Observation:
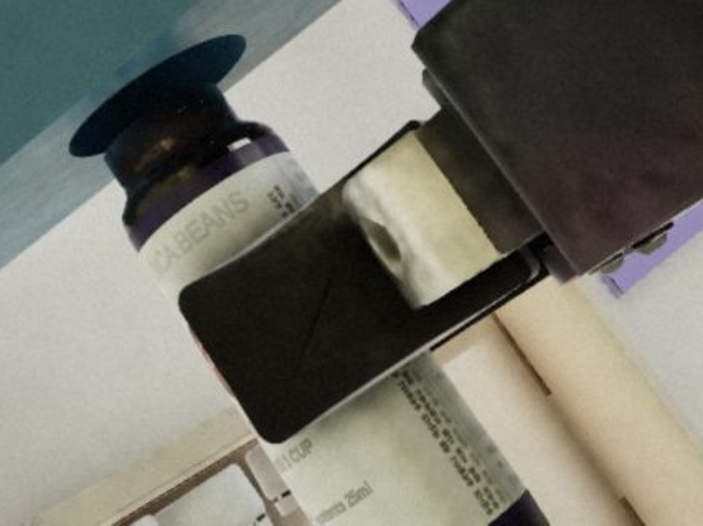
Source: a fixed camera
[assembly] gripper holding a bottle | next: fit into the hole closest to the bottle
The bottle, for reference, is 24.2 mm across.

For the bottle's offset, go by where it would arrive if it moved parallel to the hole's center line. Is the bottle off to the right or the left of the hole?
It's off to the left.
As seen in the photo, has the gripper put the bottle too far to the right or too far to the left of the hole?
It has put it too far to the left.
